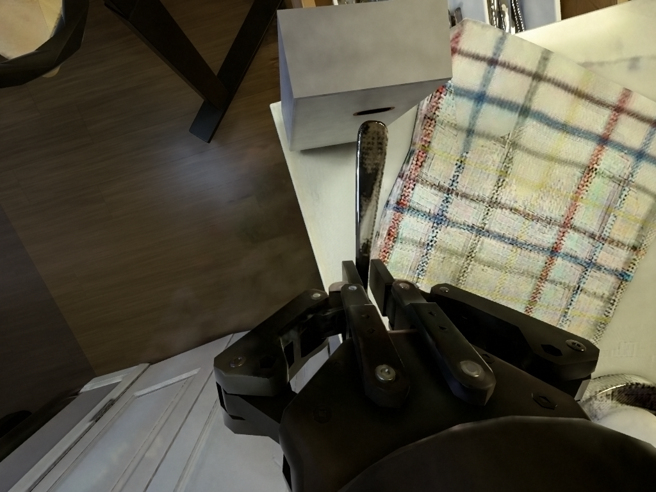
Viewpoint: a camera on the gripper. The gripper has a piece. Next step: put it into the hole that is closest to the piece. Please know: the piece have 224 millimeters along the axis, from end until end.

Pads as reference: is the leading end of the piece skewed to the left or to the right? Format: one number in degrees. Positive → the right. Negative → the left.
+2
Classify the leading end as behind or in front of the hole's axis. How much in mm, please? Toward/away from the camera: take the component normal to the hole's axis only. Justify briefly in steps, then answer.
Leading end at [374, 120], hole at [373, 111]
Gap along the axis ≈ 5.3 mm
Pushed straight in, it lands at [373, 110]
Its miss has a component of 0.8 px toward the viewer
Scale that way ≈ 0.48 px/mm
Offset = 0.8 / 0.48 = 1.7 mm
So: 1.7 mm in front
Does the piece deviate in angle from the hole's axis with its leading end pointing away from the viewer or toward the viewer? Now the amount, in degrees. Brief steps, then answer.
If it were straight, the piece would be seen about 77° from end-on
It's seen about 78° from end-on
Its tail end leans 78 - 77 = 1° away from the viewer, so its leading end points toward the viewer
So: 1° toward
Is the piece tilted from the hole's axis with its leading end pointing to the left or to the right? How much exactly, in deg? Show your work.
Leading end at [374, 120]
50 mm back along its center line: [367, 206]
If it were straight, that would be at [385, 205]
The difference has a component of 18.7 px to the left
At about 1.62 px/mm, that's 18.7 / 1.62 = 11.5 mm
Its tail end leans asin(11.5 / 50) = 13° that way, so its leading end points to the right
So: 13° right
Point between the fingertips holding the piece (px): [361, 272]
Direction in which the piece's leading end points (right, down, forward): [0.05, -0.96, -0.26]
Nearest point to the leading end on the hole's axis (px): [375, 121]
